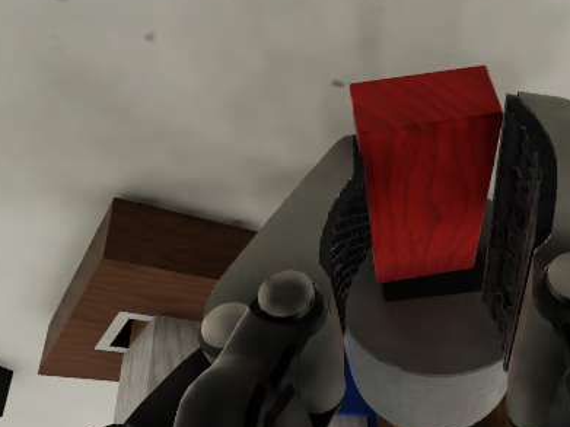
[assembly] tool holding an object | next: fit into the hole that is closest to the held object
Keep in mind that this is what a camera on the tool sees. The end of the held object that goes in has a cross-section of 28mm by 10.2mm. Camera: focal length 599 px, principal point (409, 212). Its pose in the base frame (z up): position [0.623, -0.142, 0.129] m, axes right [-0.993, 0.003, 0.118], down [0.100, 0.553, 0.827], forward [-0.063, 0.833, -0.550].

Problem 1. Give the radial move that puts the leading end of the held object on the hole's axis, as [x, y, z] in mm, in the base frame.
[-3.8, 0.0, 0.2]
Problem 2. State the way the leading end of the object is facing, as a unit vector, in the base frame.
[-0.02, 1.00, 0.01]
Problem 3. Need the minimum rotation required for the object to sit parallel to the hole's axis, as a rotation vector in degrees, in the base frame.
[-1, 0, -1]
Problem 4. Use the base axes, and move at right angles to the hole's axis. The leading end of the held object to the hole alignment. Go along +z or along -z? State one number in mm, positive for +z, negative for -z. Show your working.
Move right ≈ 3.8 mm, along [-0.98, 0.00, 0.19]
Move to the far side ≈ 0.5 mm, along [-0.19, 0.00, -0.98]
z: 3.8 × 0.19 + 0.5 × -0.98 = 0.2 mm
Answer: 0.2
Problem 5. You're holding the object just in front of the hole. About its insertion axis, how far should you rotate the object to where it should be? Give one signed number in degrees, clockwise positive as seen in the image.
+3°
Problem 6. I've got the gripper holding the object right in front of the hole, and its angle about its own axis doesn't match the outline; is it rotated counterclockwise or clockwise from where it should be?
It's rotated 3° counterclockwise from where it should be.
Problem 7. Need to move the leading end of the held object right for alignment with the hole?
yes
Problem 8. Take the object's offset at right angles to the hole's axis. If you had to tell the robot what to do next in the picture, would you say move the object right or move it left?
I'd say move it right.
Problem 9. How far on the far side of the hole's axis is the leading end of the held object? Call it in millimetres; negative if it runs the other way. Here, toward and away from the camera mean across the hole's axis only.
-0.5
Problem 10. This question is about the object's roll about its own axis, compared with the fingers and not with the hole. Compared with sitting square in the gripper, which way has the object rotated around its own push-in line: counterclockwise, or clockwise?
It has rotated counterclockwise, by 12 degrees.
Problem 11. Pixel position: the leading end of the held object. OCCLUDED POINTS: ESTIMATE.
(424, 268)
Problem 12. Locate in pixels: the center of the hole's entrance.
(437, 271)
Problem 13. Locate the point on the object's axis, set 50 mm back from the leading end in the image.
(424, 157)
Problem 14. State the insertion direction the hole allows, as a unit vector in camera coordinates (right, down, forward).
[0.00, 0.55, 0.83]
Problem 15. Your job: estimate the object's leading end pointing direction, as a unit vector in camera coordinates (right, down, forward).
[0.02, 0.56, 0.83]
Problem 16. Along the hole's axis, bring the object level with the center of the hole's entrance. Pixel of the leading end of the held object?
(424, 272)
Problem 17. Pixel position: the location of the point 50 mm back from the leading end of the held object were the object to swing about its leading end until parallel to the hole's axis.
(428, 159)
